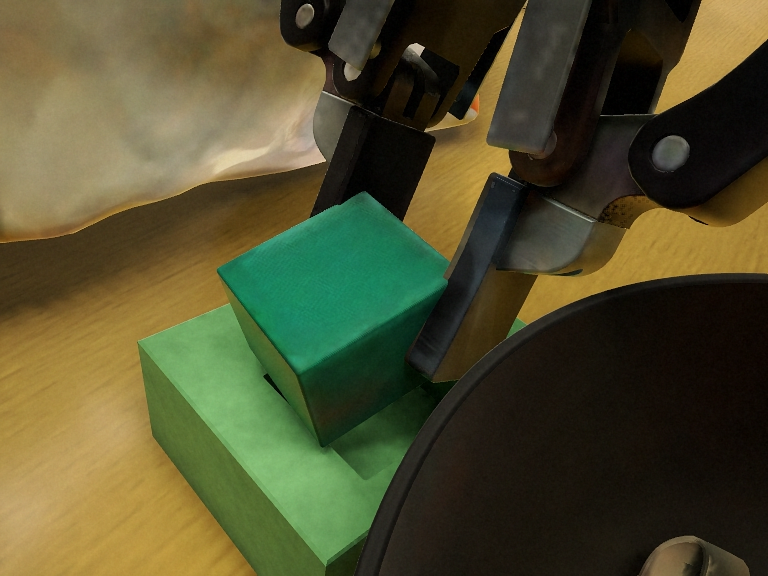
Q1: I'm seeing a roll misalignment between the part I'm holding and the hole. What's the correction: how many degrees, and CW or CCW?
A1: 7° CCW

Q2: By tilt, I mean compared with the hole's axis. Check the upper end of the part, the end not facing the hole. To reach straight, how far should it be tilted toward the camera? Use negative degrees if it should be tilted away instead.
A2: -11°

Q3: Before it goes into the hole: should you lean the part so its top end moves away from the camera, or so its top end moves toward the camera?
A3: away

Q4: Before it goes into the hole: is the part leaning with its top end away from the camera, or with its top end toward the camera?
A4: toward

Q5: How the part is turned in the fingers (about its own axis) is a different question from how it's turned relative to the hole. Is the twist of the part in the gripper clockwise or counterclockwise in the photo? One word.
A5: clockwise

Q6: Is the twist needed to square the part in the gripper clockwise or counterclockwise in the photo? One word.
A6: counterclockwise

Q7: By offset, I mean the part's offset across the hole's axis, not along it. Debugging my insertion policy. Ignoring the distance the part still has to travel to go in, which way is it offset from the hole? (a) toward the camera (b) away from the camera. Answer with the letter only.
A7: b

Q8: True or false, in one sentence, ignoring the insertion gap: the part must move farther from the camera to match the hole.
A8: False, it must not move farther from the camera.

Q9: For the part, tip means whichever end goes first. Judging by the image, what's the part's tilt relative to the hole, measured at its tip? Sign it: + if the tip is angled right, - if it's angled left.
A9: 11°

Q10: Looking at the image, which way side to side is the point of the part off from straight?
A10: Right

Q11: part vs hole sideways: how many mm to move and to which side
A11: 6 mm, right

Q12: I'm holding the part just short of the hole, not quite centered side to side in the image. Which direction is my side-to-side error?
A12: Leftward.
